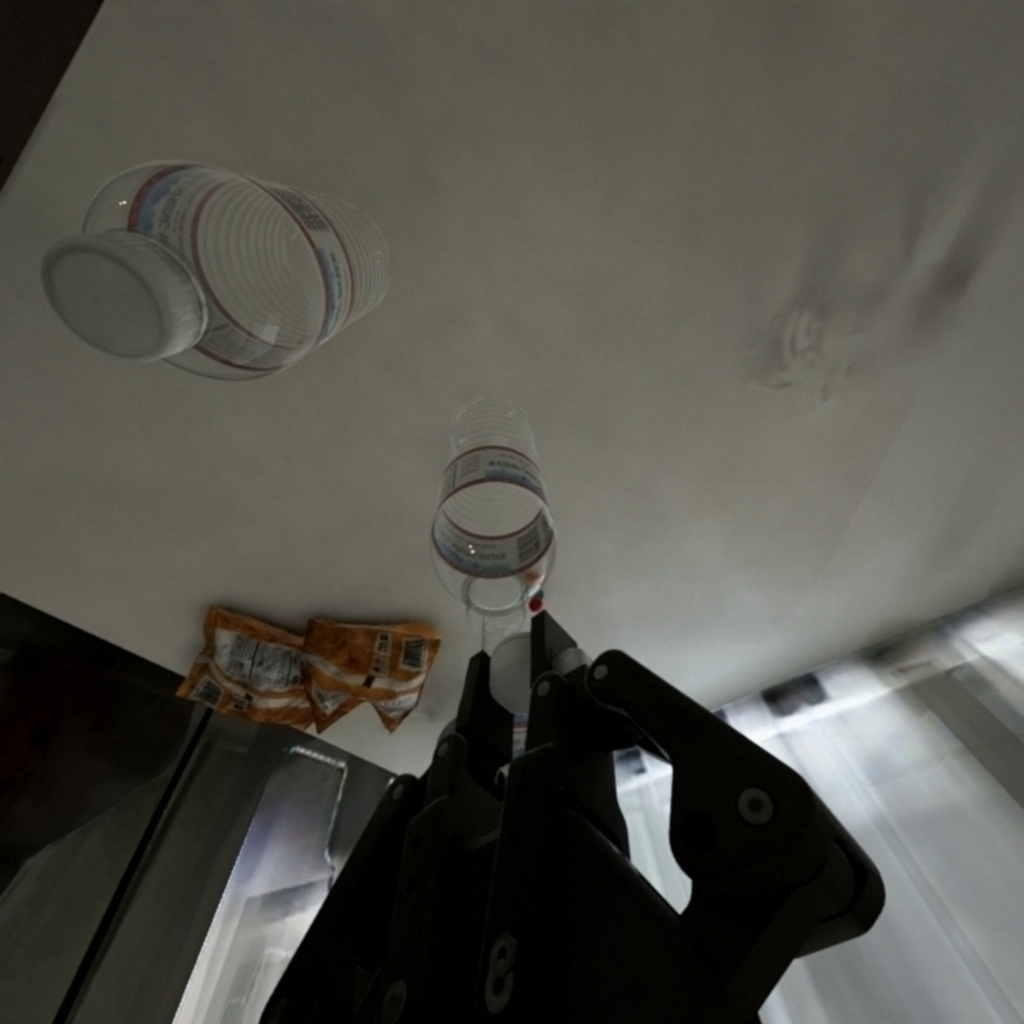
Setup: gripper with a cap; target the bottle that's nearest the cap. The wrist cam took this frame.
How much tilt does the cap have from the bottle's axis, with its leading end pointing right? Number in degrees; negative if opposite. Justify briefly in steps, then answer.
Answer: Leading end at (525, 660)
10 mm back along its center line: (526, 679)
If it were straight, that would be at (527, 682)
The difference has a component of 1.4 px left
At about 2.64 px/mm, that's 1.4 / 2.64 = 0.5 mm
Its back end leans asin(0.5 / 10) = 3° that way, so its leading end points right
Answer: 3
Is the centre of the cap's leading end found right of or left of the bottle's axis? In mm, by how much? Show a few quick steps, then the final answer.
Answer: Leading end at (525, 660), bottle at (495, 593)
Gap along the axis ≈ 25.6 mm
Pushed straight on, it lands at (521, 611)
Its miss has a component of 24.8 px right
Scale that way ≈ 2.26 px/mm
Offset = 24.8 / 2.26 = 11.0 mm
Answer: right, 11.0 mm
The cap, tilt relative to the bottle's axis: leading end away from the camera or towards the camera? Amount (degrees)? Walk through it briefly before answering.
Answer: If it were straight, the cap would be seen about 54° from end-on
It's seen about 43° from end-on
Its back end leans 54 - 43 = 11° towards the camera, so its leading end points away from the camera
Answer: away, 11°
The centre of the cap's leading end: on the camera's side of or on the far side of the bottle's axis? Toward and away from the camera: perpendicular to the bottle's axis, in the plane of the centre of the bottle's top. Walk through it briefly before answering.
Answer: Leading end at (525, 660), bottle at (495, 593)
Gap along the axis ≈ 25.6 mm
Pushed straight on, it lands at (521, 611)
Its miss has a component of 19.8 px away from the camera
Scale that way ≈ 1.6 px/mm
Offset = 19.8 / 1.6 = 12.4 mm
Answer: far side
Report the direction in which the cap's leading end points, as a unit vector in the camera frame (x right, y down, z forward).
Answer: [0.01, -0.39, 0.92]
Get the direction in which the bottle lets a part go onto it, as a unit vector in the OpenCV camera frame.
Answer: [-0.05, -0.56, 0.83]
